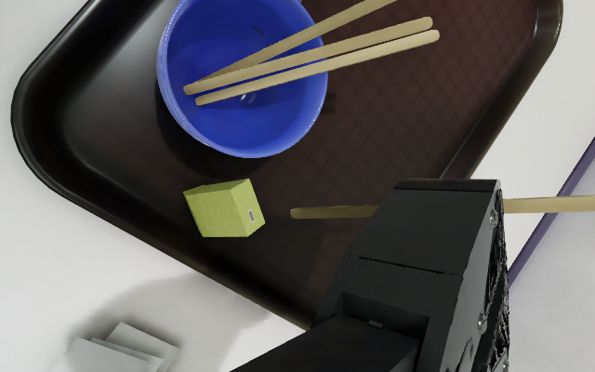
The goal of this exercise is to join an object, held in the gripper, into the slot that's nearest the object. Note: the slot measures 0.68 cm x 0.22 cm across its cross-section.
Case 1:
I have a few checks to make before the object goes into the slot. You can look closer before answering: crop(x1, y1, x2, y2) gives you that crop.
crop(220, 160, 360, 300)
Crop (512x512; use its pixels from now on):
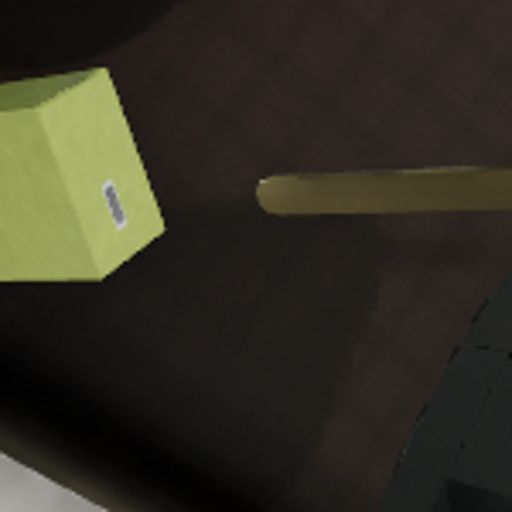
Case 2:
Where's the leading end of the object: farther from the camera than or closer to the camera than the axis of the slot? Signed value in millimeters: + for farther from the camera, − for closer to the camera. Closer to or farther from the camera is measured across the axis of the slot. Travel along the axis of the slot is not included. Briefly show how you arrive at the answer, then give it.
Leading end at (259,195), slot at (114,205)
Gap along the axis ≈ 31.2 mm
Pushed straight in, it lands at (106,205)
Its miss has a component of 8.0 px closer to the camera
Scale that way ≈ 4.45 px/mm
Offset = 8.0 / 4.45 = 1.8 mm
=> -1.8
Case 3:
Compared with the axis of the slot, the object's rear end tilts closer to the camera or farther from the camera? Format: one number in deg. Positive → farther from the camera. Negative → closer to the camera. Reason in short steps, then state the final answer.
Leading end at (259,195)
30 mm back along its center line: (451,189)
If it were straight, that would be at (440,185)
The difference has a component of 12.7 px farther from the camera
At about 3.77 px/mm, that's 12.7 / 3.77 = 3.4 mm
Its rear end leans asin(3.4 / 30) = 7° that way, so its leading end points closer to the camera
=> 7
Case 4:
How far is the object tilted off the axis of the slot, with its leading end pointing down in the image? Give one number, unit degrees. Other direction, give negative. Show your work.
Leading end at (259,195)
30 mm back along its center line: (451,189)
If it were straight, that would be at (440,185)
The difference has a component of 4.9 px down in the image
At about 7.59 px/mm, that's 4.9 / 7.59 = 0.6 mm
Its rear end leans asin(0.6 / 30) = 1° that way, so its leading end points up in the image
=> -1
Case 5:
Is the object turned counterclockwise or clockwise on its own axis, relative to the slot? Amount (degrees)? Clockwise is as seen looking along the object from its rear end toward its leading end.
Hard to tell from this view: somewhere between 26° clockwise and 5° counterclockwise. A closer look or another angle would help.
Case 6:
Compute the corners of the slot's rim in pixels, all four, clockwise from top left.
(103,189), (111,183), (125,220), (117,226)
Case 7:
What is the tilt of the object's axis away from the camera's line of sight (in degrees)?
58
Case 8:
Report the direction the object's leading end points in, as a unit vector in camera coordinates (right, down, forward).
[-0.86, 0.07, 0.50]
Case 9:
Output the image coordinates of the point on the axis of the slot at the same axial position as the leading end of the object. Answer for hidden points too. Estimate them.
(266,196)
